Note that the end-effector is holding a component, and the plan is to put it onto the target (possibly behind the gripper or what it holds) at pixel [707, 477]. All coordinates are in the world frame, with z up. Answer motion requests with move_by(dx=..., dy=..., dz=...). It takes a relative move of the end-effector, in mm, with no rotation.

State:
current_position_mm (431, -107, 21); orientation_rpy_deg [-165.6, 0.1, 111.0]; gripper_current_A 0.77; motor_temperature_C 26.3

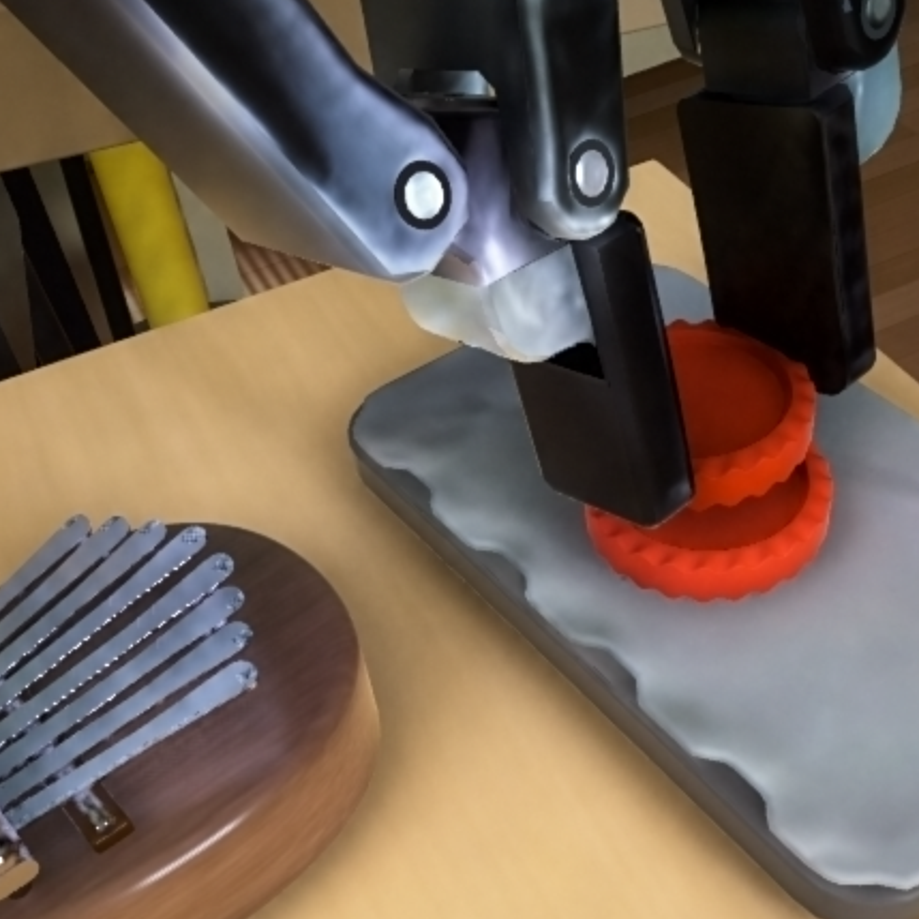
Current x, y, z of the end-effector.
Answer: (431, -107, 21)
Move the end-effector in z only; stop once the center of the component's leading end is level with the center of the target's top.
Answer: move_by(dx=0, dy=0, dz=-2)
